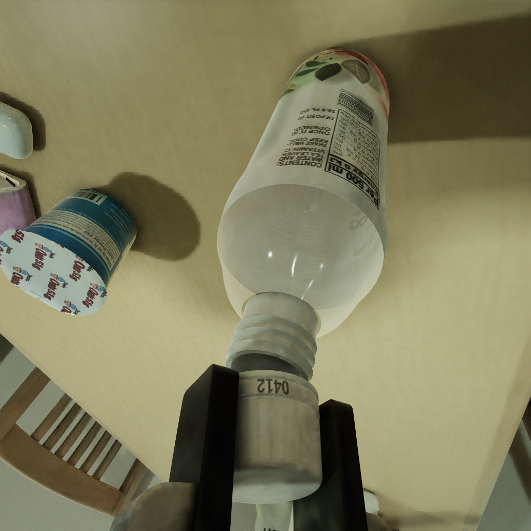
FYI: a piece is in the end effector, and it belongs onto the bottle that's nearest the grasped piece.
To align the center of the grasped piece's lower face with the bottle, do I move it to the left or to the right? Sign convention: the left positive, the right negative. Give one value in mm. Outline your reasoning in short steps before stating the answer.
Leading end at [262, 399], bottle at [266, 374]
Gap along the axis ≈ 6.1 mm
Pushed straight on, it lands at [267, 380]
Its miss has a component of 1.9 px to the right
Scale that way ≈ 3.35 px/mm
Offset = 1.9 / 3.35 = 0.6 mm
So: +0.6

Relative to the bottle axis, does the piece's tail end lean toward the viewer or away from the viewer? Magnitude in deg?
3° toward

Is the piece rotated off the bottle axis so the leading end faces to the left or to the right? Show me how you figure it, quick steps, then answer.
Leading end at [262, 399]
20 mm back along its center line: [263, 472]
If it were straight, that would be at [244, 471]
The difference has a component of 18.8 px to the right
At about 3.94 px/mm, that's 18.8 / 3.94 = 4.8 mm
Its tail end leans asin(4.8 / 20) = 14° that way, so its leading end points to the left
So: Left

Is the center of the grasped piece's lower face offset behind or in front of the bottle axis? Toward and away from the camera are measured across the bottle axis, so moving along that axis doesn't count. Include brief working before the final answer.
Leading end at [262, 399], bottle at [266, 374]
Gap along the axis ≈ 6.1 mm
Pushed straight on, it lands at [267, 380]
Its miss has a component of 5.4 px away from the viewer
Scale that way ≈ 1.64 px/mm
Offset = 5.4 / 1.64 = 3.3 mm
So: Behind
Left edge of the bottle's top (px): [225, 363]
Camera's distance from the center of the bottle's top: 12.0 cm
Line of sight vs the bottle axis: 61°
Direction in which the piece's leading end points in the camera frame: [-0.02, -0.69, 0.72]
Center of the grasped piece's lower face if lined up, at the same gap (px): [261, 393]
